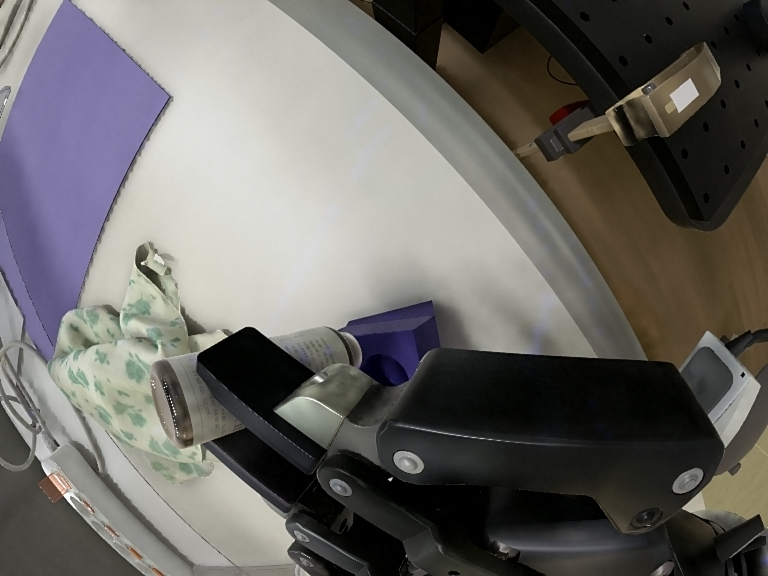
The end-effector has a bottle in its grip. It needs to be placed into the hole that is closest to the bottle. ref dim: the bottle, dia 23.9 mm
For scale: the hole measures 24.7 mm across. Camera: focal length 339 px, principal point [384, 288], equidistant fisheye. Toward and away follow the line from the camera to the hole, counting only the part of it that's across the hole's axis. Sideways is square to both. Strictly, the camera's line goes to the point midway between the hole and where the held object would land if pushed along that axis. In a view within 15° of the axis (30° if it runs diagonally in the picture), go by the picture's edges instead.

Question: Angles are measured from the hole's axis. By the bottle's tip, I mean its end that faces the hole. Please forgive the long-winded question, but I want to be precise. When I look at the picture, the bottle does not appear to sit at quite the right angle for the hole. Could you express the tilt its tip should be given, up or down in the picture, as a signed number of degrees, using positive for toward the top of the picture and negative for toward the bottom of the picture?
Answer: +8°

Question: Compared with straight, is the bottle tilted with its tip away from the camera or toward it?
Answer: It's tilted with its tip toward the camera.

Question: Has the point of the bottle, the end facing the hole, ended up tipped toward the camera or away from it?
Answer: Toward the camera

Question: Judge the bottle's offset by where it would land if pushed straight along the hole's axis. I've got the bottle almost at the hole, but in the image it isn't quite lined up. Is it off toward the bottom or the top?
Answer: top
